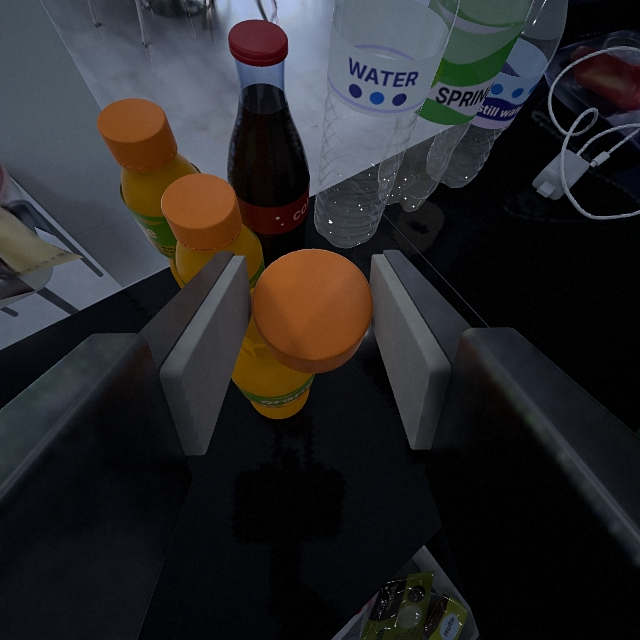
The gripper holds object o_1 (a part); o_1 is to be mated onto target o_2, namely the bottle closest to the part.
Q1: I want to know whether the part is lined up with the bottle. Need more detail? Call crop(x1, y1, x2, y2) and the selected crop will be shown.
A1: crop(190, 230, 440, 480)
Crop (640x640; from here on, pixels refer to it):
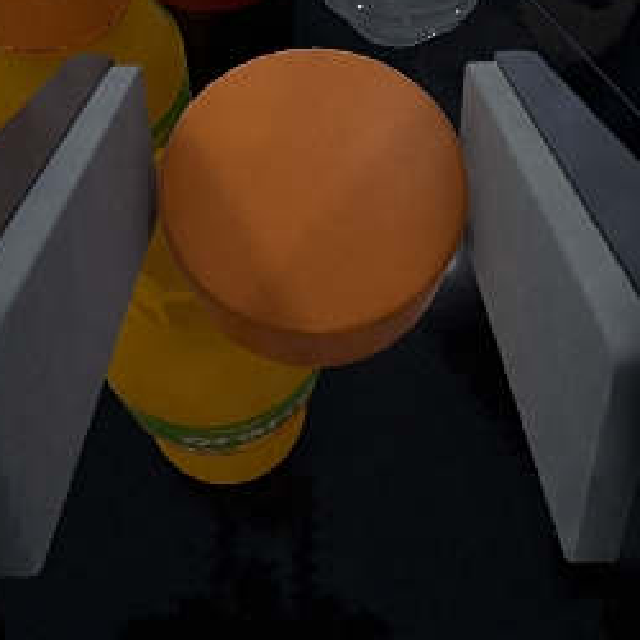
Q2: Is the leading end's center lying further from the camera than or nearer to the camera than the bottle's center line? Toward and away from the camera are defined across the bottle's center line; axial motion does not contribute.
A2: Nearer
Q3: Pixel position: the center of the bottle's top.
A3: (195, 220)
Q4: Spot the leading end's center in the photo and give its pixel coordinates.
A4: (314, 235)
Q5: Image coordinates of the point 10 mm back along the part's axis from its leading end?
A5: (314, 207)
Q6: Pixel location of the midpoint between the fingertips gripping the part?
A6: (306, 139)
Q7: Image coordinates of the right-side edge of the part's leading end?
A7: (446, 228)
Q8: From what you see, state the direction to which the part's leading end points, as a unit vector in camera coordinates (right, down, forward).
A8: [-0.02, 0.32, 0.95]
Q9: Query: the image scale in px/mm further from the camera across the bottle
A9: 6.1
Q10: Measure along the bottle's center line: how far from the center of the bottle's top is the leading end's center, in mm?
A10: 22 mm
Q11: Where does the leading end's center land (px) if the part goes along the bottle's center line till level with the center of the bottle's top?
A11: (304, 292)
